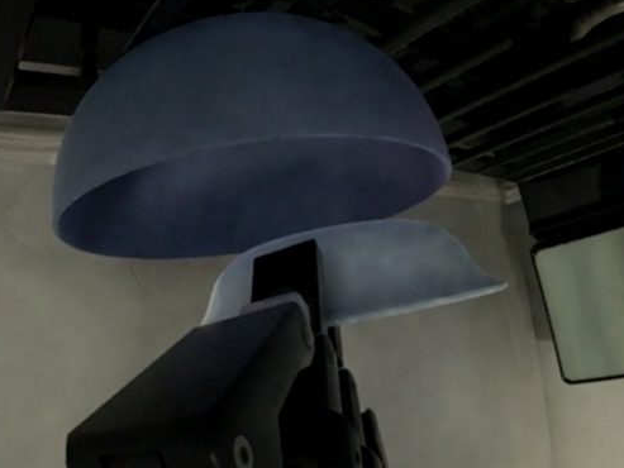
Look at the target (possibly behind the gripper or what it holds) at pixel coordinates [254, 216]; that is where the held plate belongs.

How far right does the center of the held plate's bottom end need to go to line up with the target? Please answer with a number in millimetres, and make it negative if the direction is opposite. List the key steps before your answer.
Leading end at [332, 238], target at [254, 216]
Gap along the axis ≈ 14.0 mm
Pushed straight in, it lands at [326, 207]
Its miss has a component of 72.6 px right
Scale that way ≈ 2.33 px/mm
Offset = 72.6 / 2.33 = 31.2 mm
Answer: -31.2
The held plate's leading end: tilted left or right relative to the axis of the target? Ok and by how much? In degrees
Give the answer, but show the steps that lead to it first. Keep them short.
Leading end at [332, 238]
30 mm back along its center line: [344, 307]
If it were straight, that would be at [344, 307]
The difference has a component of 0.5 px right
At about 2.36 px/mm, that's 0.5 / 2.36 = 0.2 mm
Its back end leans asin(0.2 / 30) = 0° that way
Answer: 0°
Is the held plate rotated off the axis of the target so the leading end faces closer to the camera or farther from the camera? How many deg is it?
2° closer
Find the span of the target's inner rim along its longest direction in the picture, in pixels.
394
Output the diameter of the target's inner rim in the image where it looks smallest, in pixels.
107
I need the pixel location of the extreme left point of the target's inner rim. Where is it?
[78, 246]
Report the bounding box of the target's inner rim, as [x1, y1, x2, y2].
[57, 137, 446, 257]
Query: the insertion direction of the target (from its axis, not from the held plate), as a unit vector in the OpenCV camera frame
[-0.17, -0.97, 0.18]
